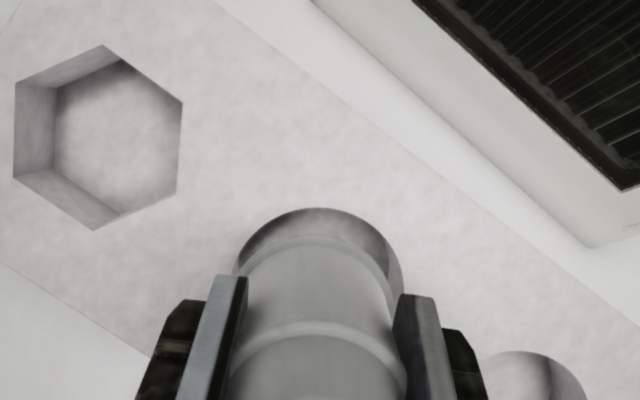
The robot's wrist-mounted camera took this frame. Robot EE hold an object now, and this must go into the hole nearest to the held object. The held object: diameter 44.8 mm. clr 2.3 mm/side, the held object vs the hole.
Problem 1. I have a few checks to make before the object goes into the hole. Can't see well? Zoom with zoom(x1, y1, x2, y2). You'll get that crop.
zoom(160, 20, 540, 400)
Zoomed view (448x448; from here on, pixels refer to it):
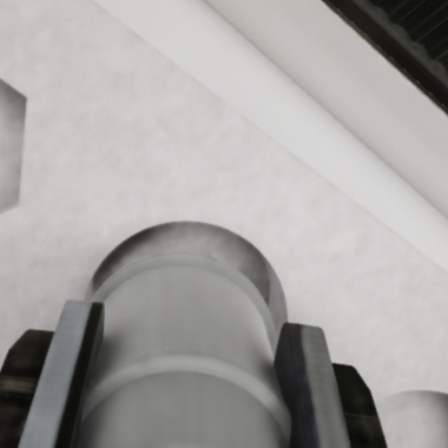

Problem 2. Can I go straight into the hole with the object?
Not yet. Move the object 2.3 mm right and 3.0 mm closer to the camera. Then guide it straight in.

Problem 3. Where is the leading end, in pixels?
(177, 343)

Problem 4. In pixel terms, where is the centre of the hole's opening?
(185, 322)

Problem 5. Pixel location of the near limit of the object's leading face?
(167, 249)

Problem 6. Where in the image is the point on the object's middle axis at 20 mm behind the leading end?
(179, 380)

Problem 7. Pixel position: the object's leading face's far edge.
(187, 433)

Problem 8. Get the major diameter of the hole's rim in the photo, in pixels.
207

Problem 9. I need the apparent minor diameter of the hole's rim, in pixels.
196

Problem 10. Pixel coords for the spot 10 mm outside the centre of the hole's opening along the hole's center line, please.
(187, 337)

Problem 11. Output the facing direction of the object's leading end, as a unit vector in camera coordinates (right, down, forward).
[-0.03, -0.16, 0.99]

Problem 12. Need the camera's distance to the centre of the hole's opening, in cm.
15.0 cm

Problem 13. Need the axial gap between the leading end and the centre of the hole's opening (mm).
5.4

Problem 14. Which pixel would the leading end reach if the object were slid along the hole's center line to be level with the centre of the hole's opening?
(177, 335)

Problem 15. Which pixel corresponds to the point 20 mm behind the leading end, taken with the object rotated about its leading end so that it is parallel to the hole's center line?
(180, 381)

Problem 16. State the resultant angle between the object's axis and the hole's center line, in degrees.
1
